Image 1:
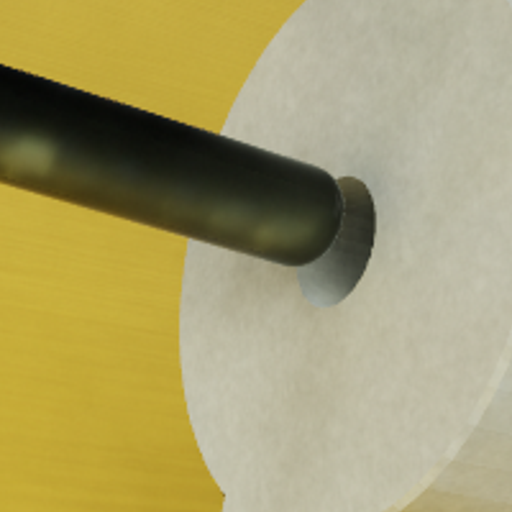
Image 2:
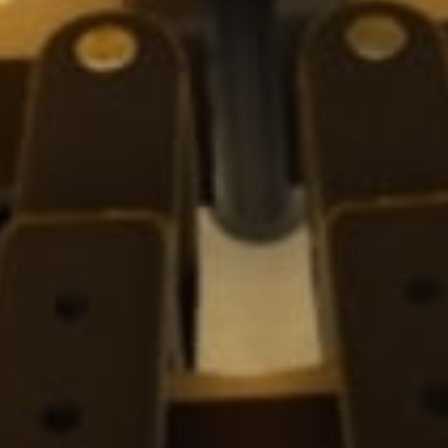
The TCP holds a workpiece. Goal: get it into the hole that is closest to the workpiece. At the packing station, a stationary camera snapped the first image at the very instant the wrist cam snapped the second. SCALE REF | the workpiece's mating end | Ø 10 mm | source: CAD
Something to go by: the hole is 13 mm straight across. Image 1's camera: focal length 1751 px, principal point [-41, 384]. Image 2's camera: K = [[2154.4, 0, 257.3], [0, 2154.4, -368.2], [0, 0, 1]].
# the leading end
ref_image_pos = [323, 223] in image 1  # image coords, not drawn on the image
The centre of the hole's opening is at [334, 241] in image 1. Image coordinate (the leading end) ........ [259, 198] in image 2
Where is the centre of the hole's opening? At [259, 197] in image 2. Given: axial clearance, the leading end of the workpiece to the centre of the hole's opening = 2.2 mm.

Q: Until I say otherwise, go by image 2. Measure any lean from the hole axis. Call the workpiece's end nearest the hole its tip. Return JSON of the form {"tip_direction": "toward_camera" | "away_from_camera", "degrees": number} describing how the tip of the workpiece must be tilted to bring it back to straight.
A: {"tip_direction": "toward_camera", "degrees": 4}
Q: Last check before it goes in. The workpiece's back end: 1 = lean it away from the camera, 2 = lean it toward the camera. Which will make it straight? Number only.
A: 1
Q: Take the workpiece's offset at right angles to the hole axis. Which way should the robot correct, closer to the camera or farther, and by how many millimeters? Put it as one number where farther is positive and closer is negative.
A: +1.6 mm
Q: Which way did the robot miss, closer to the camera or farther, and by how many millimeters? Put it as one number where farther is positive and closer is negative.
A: -1.6 mm
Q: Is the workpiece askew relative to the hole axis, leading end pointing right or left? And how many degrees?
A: 1° right
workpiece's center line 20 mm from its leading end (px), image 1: [150, 170]
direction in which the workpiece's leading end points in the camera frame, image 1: [0.88, 0.20, 0.43]
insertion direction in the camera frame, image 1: [0.91, 0.16, 0.38]
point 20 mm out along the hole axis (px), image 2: [256, 94]
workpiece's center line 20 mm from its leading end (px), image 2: [253, 104]
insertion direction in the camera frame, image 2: [0.02, 0.76, 0.65]
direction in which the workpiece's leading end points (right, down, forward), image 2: [0.04, 0.71, 0.70]
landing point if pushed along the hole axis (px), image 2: [260, 209]
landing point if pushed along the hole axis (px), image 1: [342, 227]
